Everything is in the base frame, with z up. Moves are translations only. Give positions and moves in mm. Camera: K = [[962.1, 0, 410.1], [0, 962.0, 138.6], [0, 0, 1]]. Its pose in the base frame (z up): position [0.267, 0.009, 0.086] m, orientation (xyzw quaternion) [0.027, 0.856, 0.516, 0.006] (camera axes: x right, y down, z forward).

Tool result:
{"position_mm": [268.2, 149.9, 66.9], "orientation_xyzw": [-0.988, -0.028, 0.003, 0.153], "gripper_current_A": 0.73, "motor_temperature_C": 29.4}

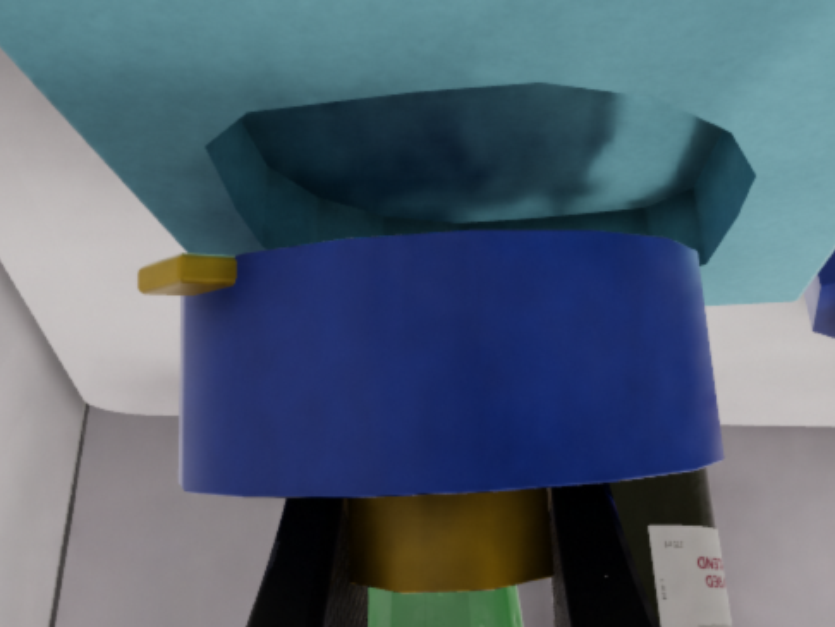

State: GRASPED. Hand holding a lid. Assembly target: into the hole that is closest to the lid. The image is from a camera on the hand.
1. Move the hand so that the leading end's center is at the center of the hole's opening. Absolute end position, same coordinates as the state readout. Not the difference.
[259.9, 148.6, 58.5]

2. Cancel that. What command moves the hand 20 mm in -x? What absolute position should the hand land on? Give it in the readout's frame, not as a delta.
[248.2, 149.9, 66.9]
